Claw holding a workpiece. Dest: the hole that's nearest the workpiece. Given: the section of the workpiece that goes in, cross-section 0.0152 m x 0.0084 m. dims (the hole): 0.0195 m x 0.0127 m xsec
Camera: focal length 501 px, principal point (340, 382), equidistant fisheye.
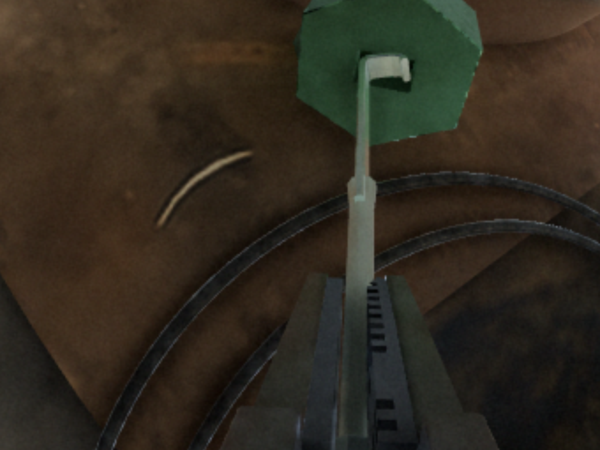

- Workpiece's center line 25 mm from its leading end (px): (386, 100)

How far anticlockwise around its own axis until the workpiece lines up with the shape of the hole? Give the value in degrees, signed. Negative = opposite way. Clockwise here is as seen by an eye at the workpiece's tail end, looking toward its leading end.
-17

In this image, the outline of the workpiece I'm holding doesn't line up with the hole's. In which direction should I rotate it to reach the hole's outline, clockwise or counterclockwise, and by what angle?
Clockwise, 17°.
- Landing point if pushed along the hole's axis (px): (384, 62)
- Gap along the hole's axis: 1.4 mm
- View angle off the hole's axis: 27 degrees
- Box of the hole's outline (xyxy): [352, 49, 418, 93]
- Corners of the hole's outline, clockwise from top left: (357, 49), (418, 61), (409, 93), (352, 82)
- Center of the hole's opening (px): (384, 71)

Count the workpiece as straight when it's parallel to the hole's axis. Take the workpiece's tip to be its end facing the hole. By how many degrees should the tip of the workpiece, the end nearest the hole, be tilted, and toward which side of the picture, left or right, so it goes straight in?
6° to the right

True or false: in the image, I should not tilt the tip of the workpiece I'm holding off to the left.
True

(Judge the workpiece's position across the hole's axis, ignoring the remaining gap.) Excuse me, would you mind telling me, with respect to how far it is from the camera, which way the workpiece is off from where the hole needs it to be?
Too near the camera

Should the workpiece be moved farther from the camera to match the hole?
Yes
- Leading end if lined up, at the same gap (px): (384, 73)
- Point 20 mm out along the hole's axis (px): (378, 100)
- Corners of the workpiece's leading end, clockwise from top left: (363, 54), (401, 50), (404, 73), (367, 77)

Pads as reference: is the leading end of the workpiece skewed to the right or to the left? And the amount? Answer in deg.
0 degrees

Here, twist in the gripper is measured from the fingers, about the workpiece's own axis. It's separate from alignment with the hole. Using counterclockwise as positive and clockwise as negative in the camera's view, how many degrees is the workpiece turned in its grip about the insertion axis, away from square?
+11°
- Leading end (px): (384, 63)
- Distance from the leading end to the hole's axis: 3.6 mm
